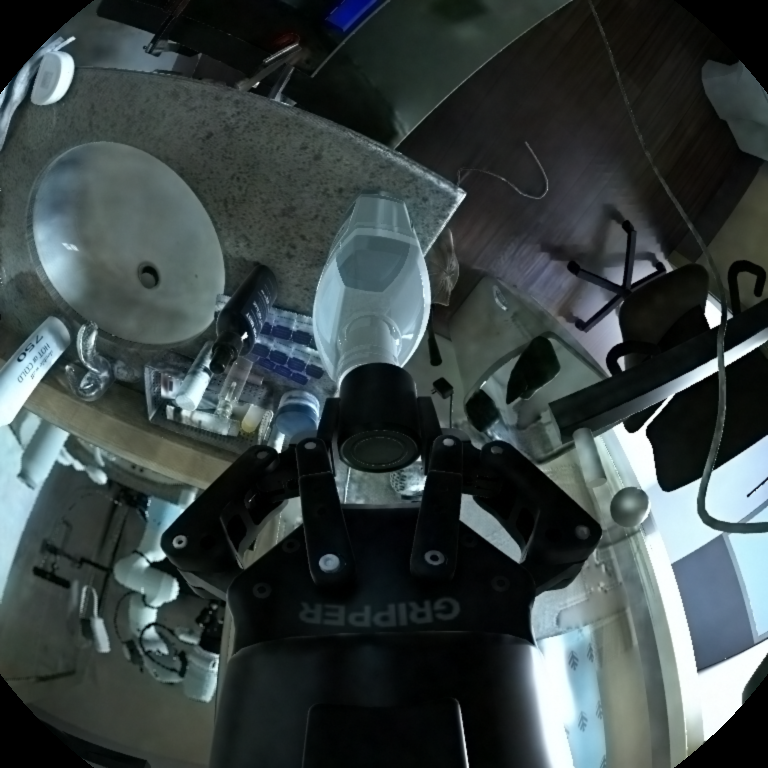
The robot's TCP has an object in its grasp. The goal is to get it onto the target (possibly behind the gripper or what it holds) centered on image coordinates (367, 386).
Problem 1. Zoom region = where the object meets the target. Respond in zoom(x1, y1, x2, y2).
zoom(300, 300, 460, 460)
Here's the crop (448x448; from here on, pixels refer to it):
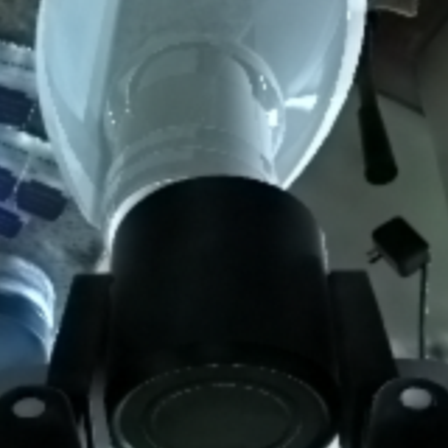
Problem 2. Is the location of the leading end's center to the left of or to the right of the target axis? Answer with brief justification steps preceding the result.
Leading end at (218, 252), target at (190, 241)
Gap along the axis ≈ 1.6 mm
Pushed straight on, it lands at (218, 246)
Its miss has a component of 28.0 px right
Scale that way ≈ 5.11 px/mm
Offset = 28.0 / 5.11 = 5.5 mm
Answer: Right
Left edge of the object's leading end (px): (112, 252)
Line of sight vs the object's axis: 46 degrees
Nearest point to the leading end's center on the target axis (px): (190, 247)
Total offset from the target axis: 5.7 mm
